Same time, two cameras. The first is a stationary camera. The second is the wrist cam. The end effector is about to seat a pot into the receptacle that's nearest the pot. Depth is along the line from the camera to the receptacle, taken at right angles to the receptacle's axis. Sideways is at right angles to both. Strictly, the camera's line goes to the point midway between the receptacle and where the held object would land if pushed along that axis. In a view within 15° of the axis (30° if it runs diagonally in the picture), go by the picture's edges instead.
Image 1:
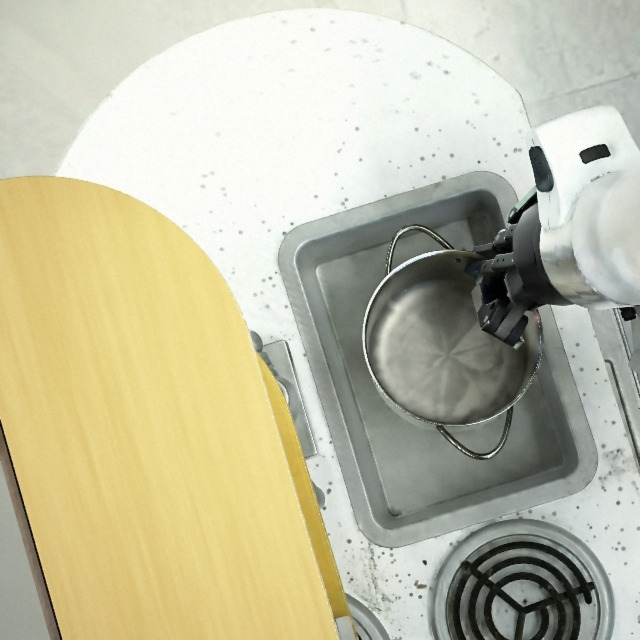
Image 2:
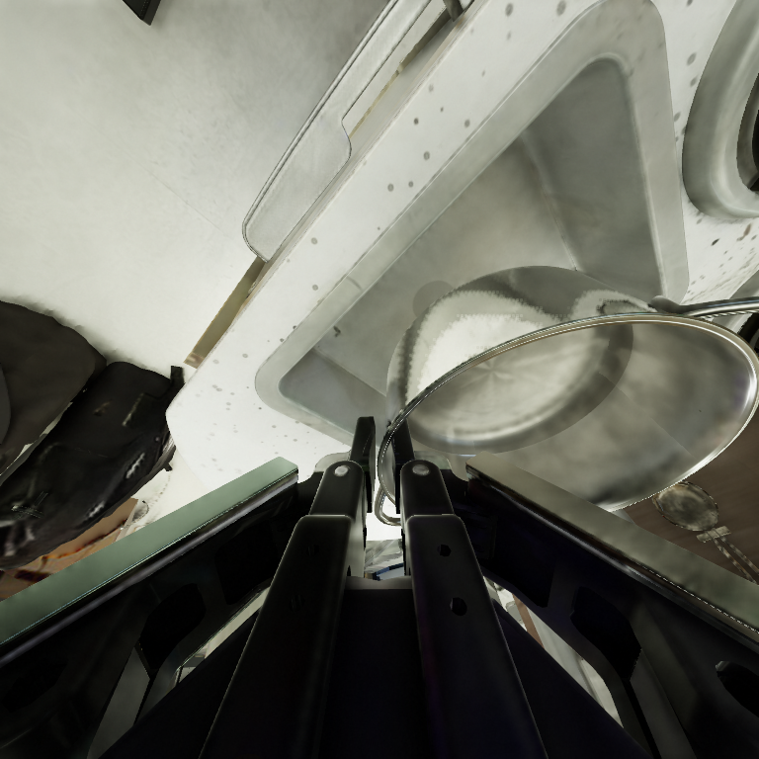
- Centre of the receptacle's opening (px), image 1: (436, 357)
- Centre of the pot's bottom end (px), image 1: (447, 355)
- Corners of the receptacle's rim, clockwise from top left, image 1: (290, 246), (492, 183), (583, 470), (379, 533)
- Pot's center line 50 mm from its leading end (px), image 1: (451, 340)
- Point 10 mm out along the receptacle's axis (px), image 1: (436, 356)
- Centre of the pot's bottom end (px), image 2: (491, 369)
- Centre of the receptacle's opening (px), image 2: (469, 348)
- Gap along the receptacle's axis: 33.2 mm
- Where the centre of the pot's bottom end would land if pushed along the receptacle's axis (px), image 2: (468, 338)
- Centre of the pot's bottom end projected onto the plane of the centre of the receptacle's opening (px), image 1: (448, 359)
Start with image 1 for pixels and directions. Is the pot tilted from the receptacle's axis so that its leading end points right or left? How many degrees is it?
Left, 3 deg
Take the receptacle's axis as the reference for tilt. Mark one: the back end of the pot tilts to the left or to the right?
right
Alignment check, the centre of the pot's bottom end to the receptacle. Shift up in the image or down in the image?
Up
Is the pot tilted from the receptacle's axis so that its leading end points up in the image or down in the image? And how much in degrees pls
Down, 7 deg
